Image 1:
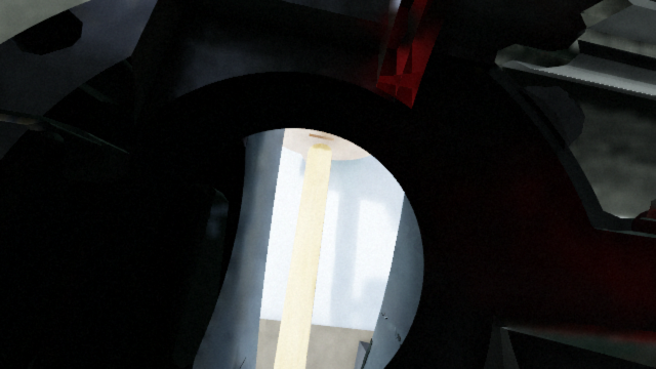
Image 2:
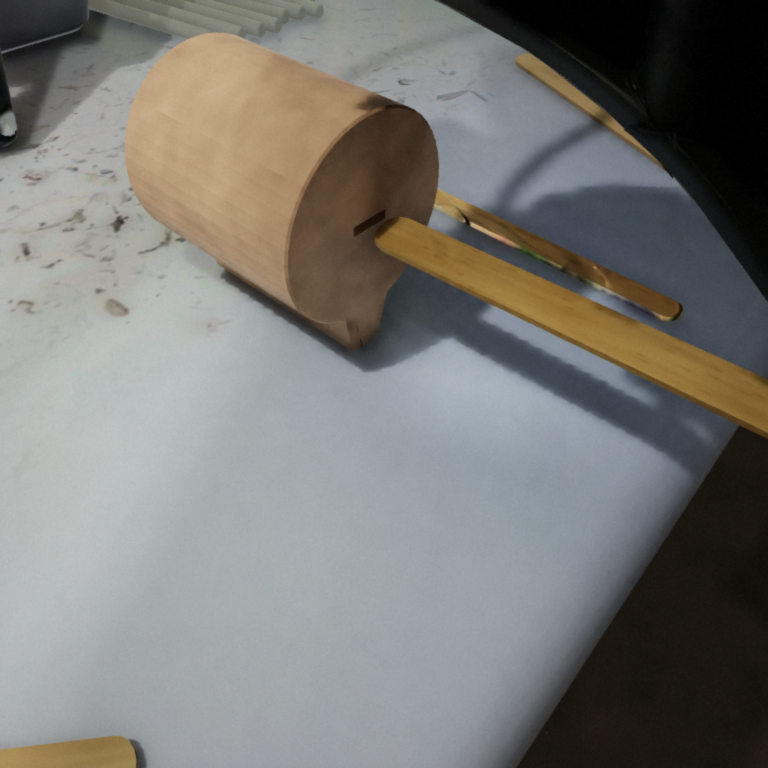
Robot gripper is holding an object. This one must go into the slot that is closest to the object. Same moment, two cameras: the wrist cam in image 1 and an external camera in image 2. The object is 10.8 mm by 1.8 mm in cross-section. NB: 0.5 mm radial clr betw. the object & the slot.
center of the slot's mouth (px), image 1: (321, 137)
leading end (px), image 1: (321, 144)
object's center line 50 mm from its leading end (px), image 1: (305, 260)
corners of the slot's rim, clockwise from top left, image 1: (309, 133), (334, 138), (333, 141), (308, 136)
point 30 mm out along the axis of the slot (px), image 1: (310, 201)
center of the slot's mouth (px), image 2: (369, 222)
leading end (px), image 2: (380, 227)
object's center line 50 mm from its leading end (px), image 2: (559, 311)
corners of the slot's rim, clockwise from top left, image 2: (353, 227), (385, 208), (385, 218), (353, 237)
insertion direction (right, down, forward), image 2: [-0.75, -0.49, 0.43]
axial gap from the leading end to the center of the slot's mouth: 3.3 mm
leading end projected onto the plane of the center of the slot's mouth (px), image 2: (370, 222)
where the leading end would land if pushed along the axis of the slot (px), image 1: (322, 137)

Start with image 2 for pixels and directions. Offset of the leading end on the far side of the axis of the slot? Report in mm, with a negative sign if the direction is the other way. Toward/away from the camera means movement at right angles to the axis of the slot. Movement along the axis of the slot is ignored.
0.4

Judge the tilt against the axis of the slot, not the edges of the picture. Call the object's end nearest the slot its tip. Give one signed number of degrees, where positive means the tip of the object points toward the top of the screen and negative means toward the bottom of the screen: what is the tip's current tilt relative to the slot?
-2

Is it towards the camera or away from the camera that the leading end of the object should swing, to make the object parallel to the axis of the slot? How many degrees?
0 degrees

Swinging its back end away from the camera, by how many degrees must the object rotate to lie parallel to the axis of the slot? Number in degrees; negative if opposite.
0

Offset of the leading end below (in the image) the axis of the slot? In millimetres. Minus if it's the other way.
-0.2

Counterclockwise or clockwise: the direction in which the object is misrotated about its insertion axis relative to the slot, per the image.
counterclockwise

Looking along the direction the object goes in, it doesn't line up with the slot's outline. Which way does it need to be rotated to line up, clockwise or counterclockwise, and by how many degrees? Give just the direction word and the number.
clockwise 15

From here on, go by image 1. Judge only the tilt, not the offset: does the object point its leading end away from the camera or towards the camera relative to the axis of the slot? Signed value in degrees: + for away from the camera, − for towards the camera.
2

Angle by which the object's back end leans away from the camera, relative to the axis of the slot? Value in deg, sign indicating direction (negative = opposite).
-2
